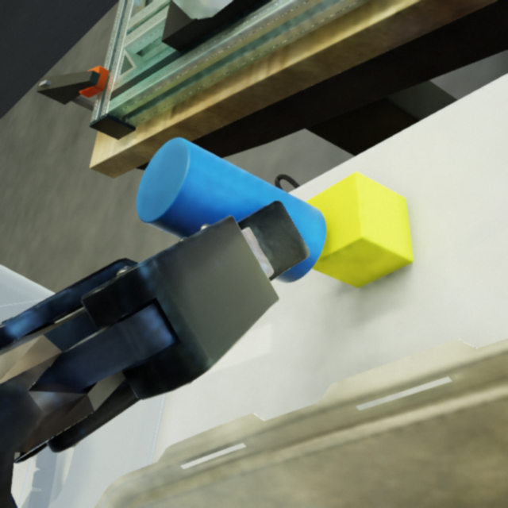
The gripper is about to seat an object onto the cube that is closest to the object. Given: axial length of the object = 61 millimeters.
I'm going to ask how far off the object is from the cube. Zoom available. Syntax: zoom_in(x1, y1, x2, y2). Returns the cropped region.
zoom_in(110, 100, 400, 390)
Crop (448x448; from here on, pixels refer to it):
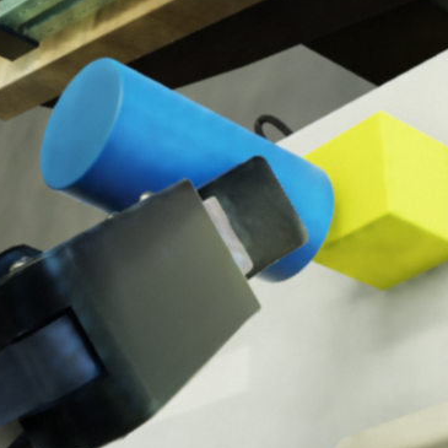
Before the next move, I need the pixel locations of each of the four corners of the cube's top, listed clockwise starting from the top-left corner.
(296, 157), (381, 106), (389, 212), (300, 258)
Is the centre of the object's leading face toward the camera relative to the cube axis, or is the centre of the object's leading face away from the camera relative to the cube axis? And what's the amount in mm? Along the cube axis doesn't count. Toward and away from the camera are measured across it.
Away, 7 mm
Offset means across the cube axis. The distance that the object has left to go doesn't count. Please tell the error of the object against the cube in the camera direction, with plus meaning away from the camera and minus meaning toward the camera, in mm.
+7 mm
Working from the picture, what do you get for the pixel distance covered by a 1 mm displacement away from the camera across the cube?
2.7
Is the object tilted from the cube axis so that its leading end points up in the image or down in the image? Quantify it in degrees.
Down, 1.1 degrees
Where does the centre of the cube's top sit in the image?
(340, 183)
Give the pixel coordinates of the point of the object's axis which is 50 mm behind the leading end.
(121, 142)
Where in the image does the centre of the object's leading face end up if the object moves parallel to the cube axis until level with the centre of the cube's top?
(299, 227)
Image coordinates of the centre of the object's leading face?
(290, 223)
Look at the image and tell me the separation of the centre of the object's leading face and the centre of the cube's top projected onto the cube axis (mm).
3 mm
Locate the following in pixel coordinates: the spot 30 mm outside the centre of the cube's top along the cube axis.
(244, 136)
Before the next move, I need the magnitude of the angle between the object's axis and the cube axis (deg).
1.4 degrees
